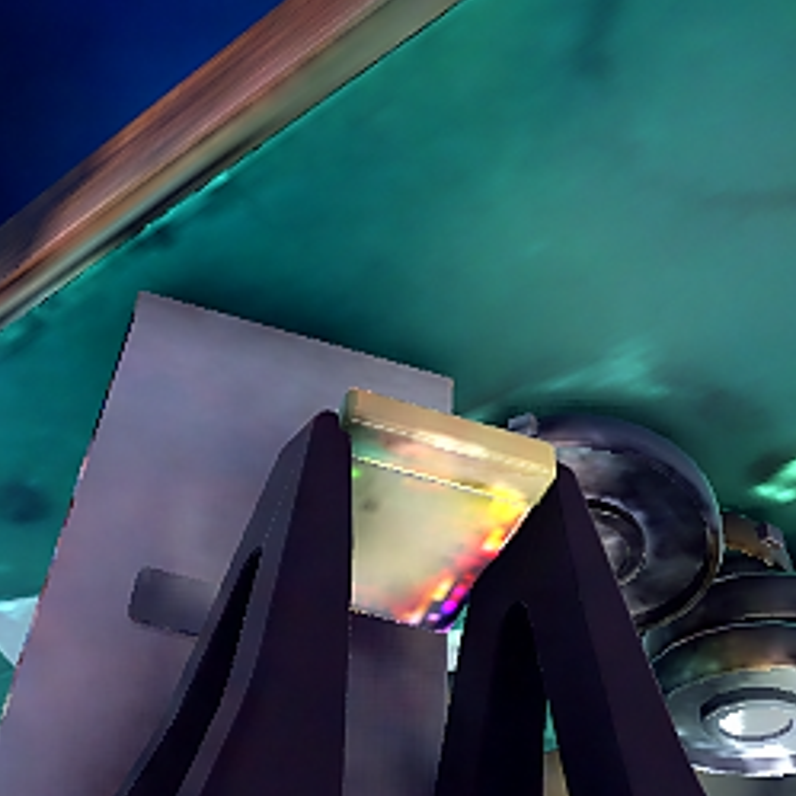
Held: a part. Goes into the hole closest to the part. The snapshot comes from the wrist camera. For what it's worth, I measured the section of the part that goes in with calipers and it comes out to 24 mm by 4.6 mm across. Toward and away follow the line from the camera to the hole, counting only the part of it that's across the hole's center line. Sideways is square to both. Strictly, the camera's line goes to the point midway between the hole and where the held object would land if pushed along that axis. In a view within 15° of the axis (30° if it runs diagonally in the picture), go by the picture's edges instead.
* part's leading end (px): (357, 598)
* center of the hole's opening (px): (234, 617)
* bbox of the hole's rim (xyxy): [125, 564, 336, 671]
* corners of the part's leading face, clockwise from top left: (267, 558), (447, 605), (447, 638), (262, 590)
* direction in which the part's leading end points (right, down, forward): [-0.29, 0.76, 0.58]
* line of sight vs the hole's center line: 30 deg
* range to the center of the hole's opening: 15.6 cm
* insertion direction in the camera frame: [-0.29, 0.72, 0.63]
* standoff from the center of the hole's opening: 11.6 mm
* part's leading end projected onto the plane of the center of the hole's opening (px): (330, 642)
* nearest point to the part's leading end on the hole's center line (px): (256, 571)
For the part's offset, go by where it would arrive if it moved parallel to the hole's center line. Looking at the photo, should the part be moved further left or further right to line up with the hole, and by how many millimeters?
Further left, 12.4 mm
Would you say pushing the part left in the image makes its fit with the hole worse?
No
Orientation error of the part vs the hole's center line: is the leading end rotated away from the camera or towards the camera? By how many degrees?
3 deg towards
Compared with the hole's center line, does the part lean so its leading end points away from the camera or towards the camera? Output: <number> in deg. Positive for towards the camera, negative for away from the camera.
3
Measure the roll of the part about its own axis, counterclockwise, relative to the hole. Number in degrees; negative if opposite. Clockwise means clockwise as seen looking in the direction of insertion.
0
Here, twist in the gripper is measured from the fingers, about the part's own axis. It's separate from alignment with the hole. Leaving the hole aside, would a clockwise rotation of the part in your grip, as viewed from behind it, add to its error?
Yes
